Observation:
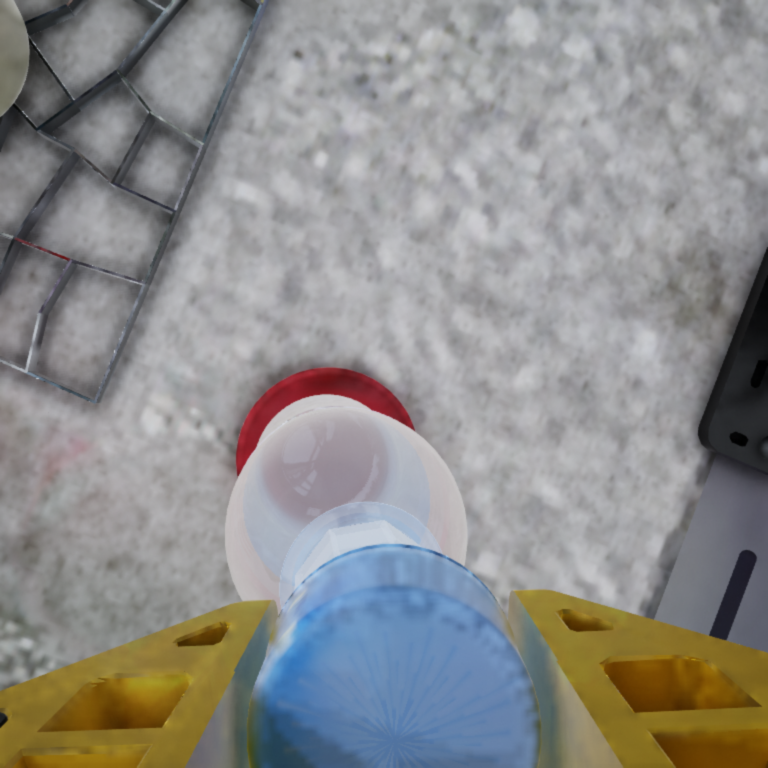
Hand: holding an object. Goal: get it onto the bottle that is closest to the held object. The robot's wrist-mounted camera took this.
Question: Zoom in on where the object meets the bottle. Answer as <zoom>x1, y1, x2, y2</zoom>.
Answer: <zoom>160, 338, 590, 768</zoom>
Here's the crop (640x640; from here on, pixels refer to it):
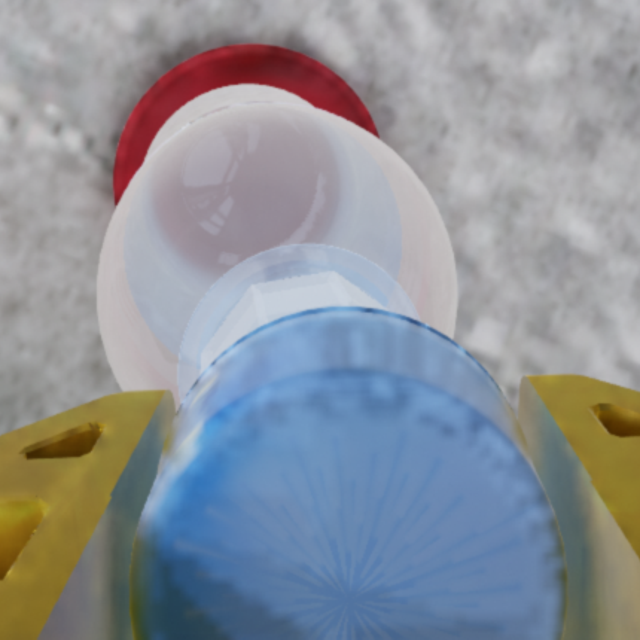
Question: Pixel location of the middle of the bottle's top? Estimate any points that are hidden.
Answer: (321, 423)
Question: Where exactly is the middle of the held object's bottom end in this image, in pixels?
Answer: (345, 487)
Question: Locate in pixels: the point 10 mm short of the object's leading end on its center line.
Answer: (346, 540)
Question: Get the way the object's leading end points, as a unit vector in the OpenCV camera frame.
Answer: [0.00, 0.01, 1.00]
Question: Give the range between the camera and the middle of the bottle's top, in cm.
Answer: 11.5 cm
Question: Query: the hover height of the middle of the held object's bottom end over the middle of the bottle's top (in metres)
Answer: 0.0208
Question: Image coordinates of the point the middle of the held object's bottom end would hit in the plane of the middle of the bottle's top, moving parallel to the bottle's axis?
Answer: (319, 406)
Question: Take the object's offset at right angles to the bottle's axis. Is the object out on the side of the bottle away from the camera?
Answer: No
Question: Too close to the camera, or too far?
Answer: Too close.
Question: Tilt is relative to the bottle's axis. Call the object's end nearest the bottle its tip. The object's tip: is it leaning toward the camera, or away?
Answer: away
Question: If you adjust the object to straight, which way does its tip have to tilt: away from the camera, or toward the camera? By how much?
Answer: Toward the camera, 3 degrees
